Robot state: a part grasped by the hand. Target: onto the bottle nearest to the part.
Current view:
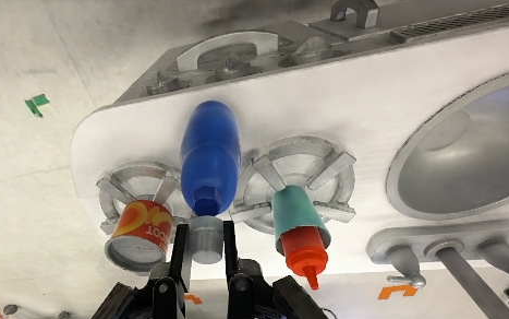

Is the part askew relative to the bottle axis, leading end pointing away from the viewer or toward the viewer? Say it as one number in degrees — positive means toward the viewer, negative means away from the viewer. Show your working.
If it were straight, the part would be seen about 45° from end-on
It's seen about 56° from end-on
Its tail end leans 56 - 45 = 11° away from the viewer, so its leading end points toward the viewer
Final answer: +11
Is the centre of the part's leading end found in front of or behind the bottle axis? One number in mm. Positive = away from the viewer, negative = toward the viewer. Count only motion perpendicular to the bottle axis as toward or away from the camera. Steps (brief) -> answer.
Leading end at [207, 226], bottle at [206, 207]
Gap along the axis ≈ 6.5 mm
Pushed straight on, it lands at [207, 219]
Its miss has a component of 11.6 px away from the viewer
Scale that way ≈ 1.11 px/mm
Offset = 11.6 / 1.11 = 10.5 mm
Final answer: +10.5
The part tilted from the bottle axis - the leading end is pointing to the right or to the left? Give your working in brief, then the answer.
Leading end at [207, 226]
20 mm back along its center line: [206, 253]
If it were straight, that would be at [205, 249]
The difference has a component of 1.7 px to the right
At about 1.64 px/mm, that's 1.7 / 1.64 = 1.0 mm
Its tail end leans asin(1.0 / 20) = 3° that way, so its leading end points to the left
Final answer: Left
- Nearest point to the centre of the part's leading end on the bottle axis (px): [205, 214]
